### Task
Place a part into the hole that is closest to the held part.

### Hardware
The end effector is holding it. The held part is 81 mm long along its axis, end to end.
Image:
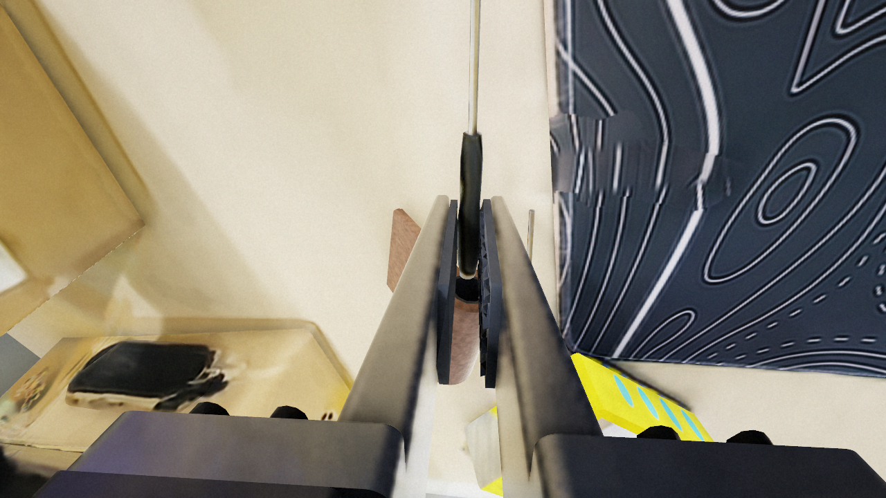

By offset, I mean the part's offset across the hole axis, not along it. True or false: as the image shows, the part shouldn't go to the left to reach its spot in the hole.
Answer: True
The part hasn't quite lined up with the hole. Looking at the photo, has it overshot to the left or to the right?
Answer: It has overshot to the left.
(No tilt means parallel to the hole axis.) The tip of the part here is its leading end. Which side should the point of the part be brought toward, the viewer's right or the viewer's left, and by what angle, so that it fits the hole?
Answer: The viewer's left, 10.4°
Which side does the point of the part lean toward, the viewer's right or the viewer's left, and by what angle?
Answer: The viewer's right, 10.4°
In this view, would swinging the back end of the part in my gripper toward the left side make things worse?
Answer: Yes
